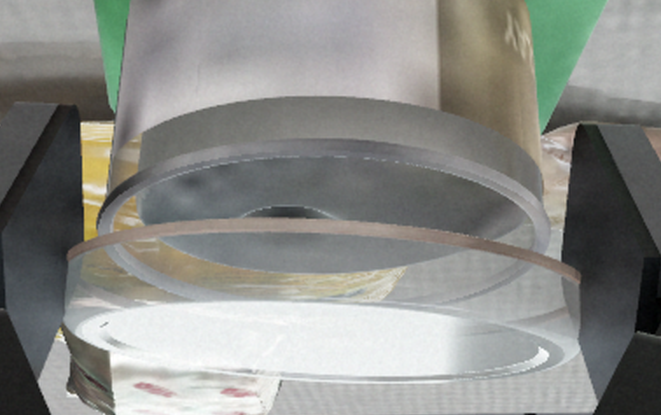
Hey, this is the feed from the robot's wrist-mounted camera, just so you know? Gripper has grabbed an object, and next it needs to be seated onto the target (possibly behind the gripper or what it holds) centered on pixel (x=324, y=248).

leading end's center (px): [326, 283]
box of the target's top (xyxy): [95, 152, 553, 319]
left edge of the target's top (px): [96, 245]
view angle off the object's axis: 78°
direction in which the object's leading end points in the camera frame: [0.05, -0.95, 0.31]
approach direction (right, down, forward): [0.01, -0.90, 0.44]
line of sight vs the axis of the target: 69°
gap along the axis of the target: 8.5 mm
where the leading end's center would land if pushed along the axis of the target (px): [326, 218]
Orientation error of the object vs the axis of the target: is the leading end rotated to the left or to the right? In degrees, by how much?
2° right
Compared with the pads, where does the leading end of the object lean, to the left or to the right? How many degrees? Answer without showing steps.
1° right
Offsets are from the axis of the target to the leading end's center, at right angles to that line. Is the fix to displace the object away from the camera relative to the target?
Yes
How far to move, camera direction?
10.3 mm away from the camera.
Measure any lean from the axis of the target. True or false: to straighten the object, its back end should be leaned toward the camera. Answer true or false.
true
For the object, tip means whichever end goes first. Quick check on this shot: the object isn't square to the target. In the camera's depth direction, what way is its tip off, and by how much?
Toward the camera, 8°
